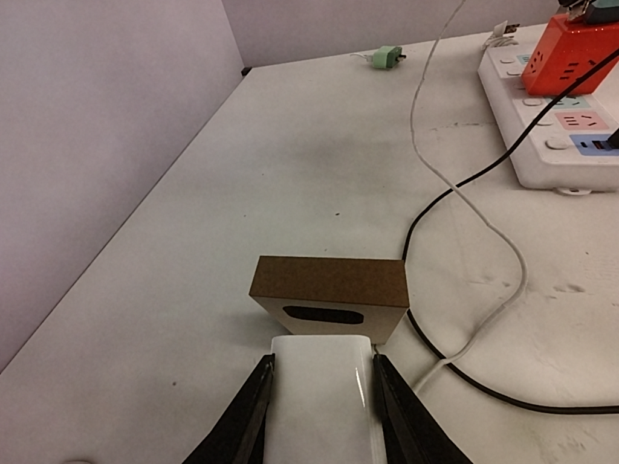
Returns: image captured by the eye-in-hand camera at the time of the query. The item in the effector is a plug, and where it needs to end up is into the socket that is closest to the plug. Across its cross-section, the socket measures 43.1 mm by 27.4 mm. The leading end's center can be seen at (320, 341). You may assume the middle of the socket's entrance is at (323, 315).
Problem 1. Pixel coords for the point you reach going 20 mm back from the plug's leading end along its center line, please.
(321, 396)
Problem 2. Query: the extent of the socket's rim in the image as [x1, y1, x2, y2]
[282, 306, 363, 324]
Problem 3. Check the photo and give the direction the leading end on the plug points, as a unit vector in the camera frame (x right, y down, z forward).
[0.01, -0.79, 0.61]
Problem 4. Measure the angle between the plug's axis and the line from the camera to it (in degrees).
79°
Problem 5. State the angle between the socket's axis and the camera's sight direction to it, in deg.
76°
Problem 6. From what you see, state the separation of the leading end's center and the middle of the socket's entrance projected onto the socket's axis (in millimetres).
14.9 mm
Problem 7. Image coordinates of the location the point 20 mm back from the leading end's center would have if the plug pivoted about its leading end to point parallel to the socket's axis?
(315, 396)
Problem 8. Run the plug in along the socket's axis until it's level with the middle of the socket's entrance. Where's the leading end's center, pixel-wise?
(323, 308)
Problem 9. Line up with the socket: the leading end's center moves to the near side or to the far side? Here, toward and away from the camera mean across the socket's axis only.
Far side
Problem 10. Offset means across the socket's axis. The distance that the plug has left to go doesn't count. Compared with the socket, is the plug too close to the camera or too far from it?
Too close
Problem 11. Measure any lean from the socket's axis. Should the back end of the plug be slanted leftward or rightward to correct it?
It should be slanted leftward.
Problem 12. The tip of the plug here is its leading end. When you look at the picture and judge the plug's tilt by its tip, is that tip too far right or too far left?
The tip is too far left.
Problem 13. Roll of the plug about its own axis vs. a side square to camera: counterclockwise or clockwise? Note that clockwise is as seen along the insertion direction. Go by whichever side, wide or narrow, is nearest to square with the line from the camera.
Counterclockwise
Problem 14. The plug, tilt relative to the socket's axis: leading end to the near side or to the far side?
Far side
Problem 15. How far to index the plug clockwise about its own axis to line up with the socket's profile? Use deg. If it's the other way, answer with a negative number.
-4
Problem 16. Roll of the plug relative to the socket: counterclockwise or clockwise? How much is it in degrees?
Clockwise, 4°
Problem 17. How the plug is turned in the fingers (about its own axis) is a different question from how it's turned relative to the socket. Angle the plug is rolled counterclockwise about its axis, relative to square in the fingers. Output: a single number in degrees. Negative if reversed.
4
